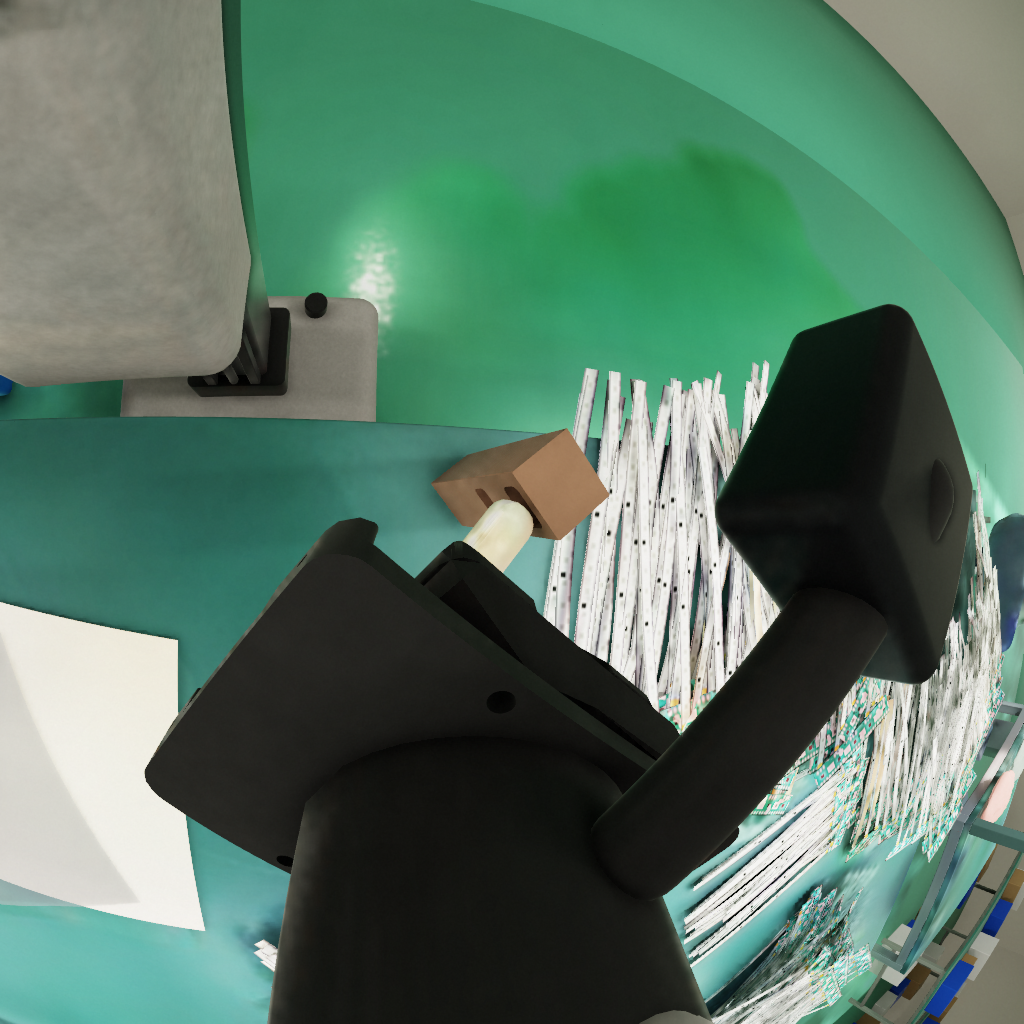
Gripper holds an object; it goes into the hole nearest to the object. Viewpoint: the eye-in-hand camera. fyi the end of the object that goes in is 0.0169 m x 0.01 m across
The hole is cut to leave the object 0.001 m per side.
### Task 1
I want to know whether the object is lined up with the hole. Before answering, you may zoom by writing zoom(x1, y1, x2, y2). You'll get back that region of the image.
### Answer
zoom(450, 460, 560, 570)
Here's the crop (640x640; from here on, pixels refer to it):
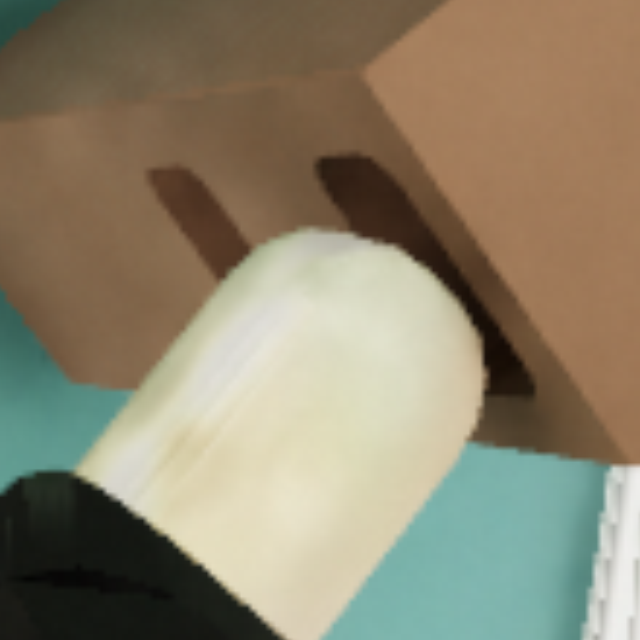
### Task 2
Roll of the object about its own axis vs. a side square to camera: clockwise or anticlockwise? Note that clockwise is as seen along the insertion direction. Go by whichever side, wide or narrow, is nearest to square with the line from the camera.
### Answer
Clockwise
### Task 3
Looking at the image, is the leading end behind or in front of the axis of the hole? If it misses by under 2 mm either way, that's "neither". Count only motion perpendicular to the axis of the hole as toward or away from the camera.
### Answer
In front
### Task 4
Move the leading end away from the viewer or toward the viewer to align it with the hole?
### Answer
Away
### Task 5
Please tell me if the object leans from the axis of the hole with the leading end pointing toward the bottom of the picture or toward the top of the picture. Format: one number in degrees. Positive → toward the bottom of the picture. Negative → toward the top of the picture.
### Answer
-11
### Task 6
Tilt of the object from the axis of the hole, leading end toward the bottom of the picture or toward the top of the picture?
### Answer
Up
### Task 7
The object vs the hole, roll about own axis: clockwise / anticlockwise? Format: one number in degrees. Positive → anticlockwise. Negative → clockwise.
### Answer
-15
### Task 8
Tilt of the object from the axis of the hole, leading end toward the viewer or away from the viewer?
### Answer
Toward
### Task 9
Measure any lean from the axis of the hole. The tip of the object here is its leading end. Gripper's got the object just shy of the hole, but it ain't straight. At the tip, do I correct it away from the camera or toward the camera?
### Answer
Away
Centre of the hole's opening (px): (424, 277)
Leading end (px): (416, 276)
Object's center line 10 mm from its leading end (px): (315, 405)
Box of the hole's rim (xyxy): [301, 152, 550, 401]
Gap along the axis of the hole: 2 mm
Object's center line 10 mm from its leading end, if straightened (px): (293, 380)
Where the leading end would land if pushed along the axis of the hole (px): (440, 256)
